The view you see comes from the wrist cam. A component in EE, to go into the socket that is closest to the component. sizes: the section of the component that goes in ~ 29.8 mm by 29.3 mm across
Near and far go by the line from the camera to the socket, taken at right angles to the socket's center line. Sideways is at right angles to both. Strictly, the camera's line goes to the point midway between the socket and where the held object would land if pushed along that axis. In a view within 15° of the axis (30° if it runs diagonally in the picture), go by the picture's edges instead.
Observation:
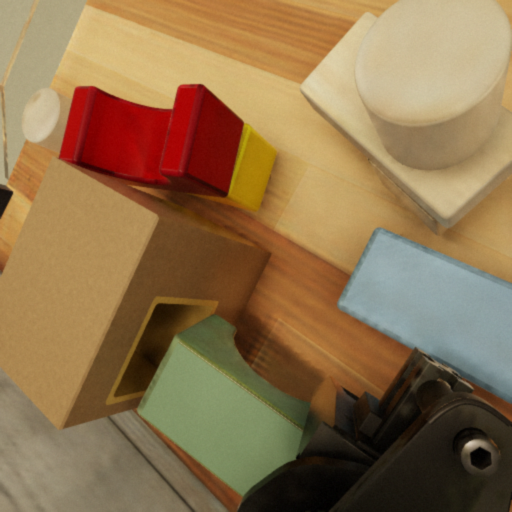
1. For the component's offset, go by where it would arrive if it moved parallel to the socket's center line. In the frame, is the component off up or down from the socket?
down
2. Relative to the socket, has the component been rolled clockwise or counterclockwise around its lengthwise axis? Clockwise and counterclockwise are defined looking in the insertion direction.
counterclockwise
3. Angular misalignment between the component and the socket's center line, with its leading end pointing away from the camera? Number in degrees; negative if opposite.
-14
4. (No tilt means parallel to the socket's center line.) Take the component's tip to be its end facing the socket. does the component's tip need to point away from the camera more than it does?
yes
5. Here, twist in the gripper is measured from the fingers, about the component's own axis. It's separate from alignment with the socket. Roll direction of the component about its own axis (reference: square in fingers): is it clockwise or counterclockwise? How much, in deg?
counterclockwise, 8 degrees
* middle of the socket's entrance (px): (168, 347)
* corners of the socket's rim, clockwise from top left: (156, 303), (214, 305), (176, 382), (112, 398)
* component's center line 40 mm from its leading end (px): (277, 432)
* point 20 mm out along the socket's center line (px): (211, 380)
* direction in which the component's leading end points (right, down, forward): [-0.82, -0.52, 0.23]
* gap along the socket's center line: 5 mm
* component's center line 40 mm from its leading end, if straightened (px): (273, 432)
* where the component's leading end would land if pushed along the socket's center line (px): (166, 350)
